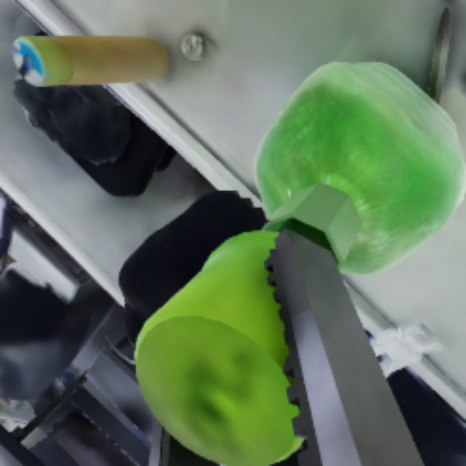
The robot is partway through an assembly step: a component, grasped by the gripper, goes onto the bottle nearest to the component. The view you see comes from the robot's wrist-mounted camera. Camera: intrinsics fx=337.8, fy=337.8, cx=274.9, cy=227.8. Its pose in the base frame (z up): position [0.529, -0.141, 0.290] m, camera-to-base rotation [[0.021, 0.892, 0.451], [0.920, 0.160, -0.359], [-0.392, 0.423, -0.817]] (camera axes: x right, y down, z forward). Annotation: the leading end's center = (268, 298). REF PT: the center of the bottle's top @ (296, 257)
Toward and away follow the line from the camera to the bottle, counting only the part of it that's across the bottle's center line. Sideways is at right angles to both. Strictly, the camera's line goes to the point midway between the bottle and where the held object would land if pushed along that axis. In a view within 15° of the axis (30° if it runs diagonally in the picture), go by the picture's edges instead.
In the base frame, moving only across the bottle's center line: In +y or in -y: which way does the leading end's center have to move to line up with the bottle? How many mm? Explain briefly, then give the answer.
Move right ≈ -0.2 mm, along [0.48, 0.88, 0.00]
Move away from the camera ≈ 2.9 mm, along [0.88, -0.48, 0.00]
y: -0.2 × 0.88 + 2.9 × -0.48 = -1.6 mm
Answer: 1.6 mm -y
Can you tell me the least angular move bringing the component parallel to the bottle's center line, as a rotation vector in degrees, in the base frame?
[3, 9, 0]
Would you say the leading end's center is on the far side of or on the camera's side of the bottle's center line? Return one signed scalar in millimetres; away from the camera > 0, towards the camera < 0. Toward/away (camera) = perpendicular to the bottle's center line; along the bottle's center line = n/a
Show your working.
Leading end at (268, 298), bottle at (296, 257)
Gap along the axis ≈ 25.1 mm
Pushed straight on, it lands at (300, 251)
Its miss has a component of 7.4 px towards the camera
Scale that way ≈ 2.53 px/mm
Offset = 7.4 / 2.53 = 2.9 mm
Answer: -2.9
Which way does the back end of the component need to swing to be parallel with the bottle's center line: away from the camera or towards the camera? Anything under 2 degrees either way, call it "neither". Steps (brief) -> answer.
If it were straight, the component would be seen about 45° from end-on
It's seen about 36° from end-on
Its back end leans 45 - 36 = 9° towards the camera, so its leading end points away from the camera
Answer: away
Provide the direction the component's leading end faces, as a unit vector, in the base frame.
[0.15, -0.05, -0.99]
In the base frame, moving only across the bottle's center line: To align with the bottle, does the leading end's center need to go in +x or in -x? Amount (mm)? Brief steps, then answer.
Move right ≈ -0.2 mm, along [0.48, 0.88, 0.00]
Move away from the camera ≈ 2.9 mm, along [0.88, -0.48, 0.00]
x: -0.2 × 0.48 + 2.9 × 0.88 = 2.5 mm
Answer: 2.5 mm +x
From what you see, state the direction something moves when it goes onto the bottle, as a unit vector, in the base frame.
[0.00, 0.00, -1.00]
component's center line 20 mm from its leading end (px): (232, 345)
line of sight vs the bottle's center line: 37 degrees
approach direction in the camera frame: [0.39, -0.42, 0.82]
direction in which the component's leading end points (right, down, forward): [0.34, -0.29, 0.89]
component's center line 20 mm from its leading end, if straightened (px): (228, 355)
